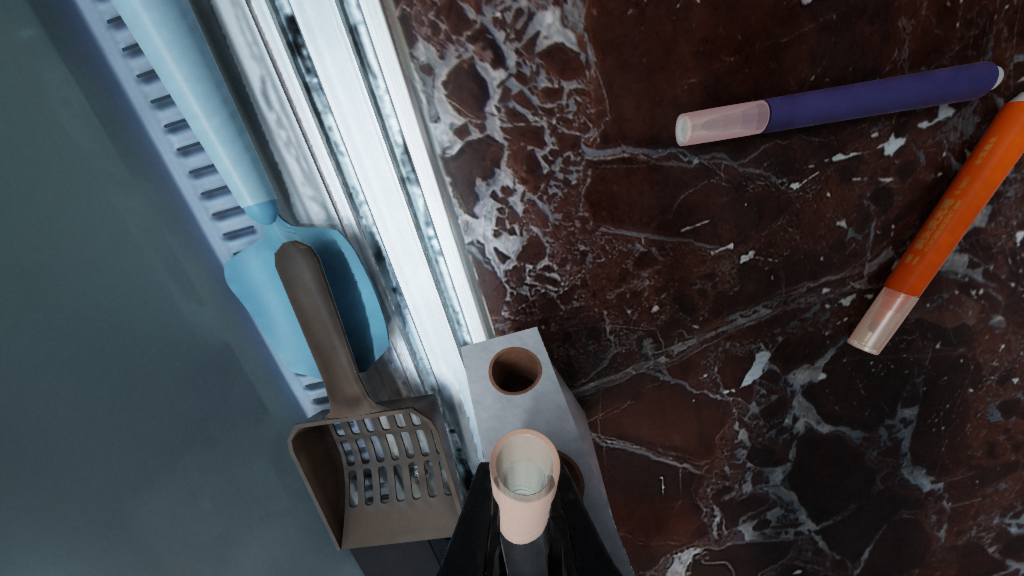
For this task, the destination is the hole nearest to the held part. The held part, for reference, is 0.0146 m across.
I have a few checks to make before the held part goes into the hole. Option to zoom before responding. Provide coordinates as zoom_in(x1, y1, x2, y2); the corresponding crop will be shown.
zoom_in(440, 396, 620, 576)
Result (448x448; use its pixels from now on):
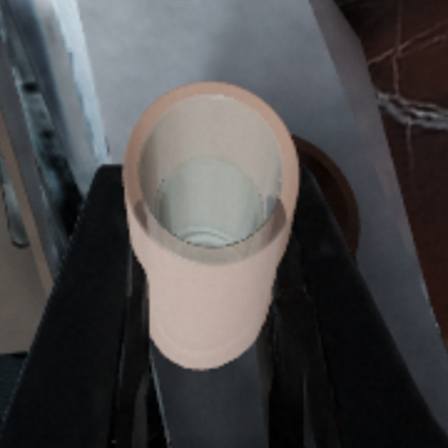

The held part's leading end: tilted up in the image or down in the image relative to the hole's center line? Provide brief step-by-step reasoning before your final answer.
Leading end at (204, 291)
30 mm back along its center line: (209, 192)
If it were straight, that would be at (187, 225)
The difference has a component of 33.1 px up in the image
At about 13.08 px/mm, that's 33.1 / 13.08 = 2.5 mm
Its back end leans asin(2.5 / 30) = 5° that way, so its leading end points down in the image
So: Down

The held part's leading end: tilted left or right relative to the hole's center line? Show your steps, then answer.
Leading end at (204, 291)
30 mm back along its center line: (209, 192)
If it were straight, that would be at (187, 225)
The difference has a component of 23.0 px right
At about 11.81 px/mm, that's 23.0 / 11.81 = 1.9 mm
Its back end leans asin(1.9 / 30) = 4° that way, so its leading end points left
So: Left

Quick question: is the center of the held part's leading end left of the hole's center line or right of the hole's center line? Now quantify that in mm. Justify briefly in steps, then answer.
Leading end at (204, 291), hole at (274, 217)
Gap along the axis ≈ 9.7 mm
Pushed straight in, it lands at (208, 306)
Its miss has a component of 69.2 px left
Scale that way ≈ 8.32 px/mm
Offset = 69.2 / 8.32 = 8.3 mm
So: Left, 8.3 mm

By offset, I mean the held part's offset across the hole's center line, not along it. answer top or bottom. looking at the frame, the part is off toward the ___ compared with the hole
bottom

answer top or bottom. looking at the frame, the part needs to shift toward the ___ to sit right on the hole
top
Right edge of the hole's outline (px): (348, 216)
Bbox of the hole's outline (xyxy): [203, 141, 349, 303]
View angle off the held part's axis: 14 degrees
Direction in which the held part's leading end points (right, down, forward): [0.01, 0.72, 0.69]
